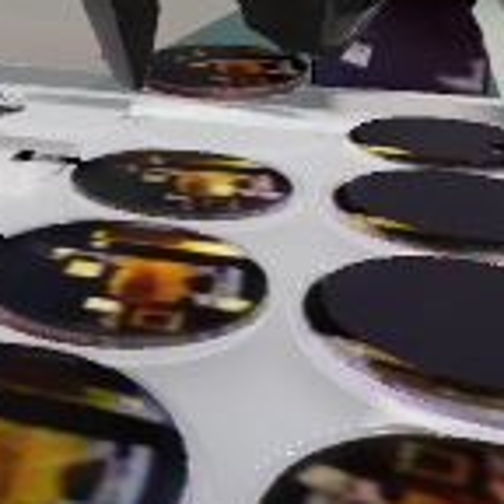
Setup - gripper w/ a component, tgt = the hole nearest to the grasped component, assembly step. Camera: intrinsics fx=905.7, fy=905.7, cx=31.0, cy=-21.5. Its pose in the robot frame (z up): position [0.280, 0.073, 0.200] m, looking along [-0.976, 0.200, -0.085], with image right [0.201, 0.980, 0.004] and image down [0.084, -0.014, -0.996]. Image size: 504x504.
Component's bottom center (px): [219, 75]
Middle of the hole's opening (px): [225, 123]
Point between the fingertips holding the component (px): [219, 77]
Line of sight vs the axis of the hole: 76°
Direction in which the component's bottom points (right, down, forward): [0.04, 0.99, 0.17]
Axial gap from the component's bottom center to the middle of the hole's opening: 12 mm
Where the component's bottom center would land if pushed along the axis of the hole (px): [218, 119]

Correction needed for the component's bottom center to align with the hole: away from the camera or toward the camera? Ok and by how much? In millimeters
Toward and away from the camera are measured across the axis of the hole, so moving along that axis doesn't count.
Can't tell exactly from this view: somewhere between 12 mm toward and 4 mm away. A closer look or another angle would help.

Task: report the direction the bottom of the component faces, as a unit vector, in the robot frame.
[-0.07, 0.06, -1.00]

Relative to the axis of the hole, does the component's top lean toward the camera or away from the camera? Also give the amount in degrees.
Toward, 5°

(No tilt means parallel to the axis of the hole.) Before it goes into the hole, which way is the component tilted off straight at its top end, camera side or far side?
Camera side

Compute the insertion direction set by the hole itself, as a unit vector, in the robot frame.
[0.00, 0.00, -1.00]

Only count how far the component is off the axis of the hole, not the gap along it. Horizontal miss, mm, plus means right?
-2 mm

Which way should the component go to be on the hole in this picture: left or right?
right
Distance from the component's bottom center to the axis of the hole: 4 mm
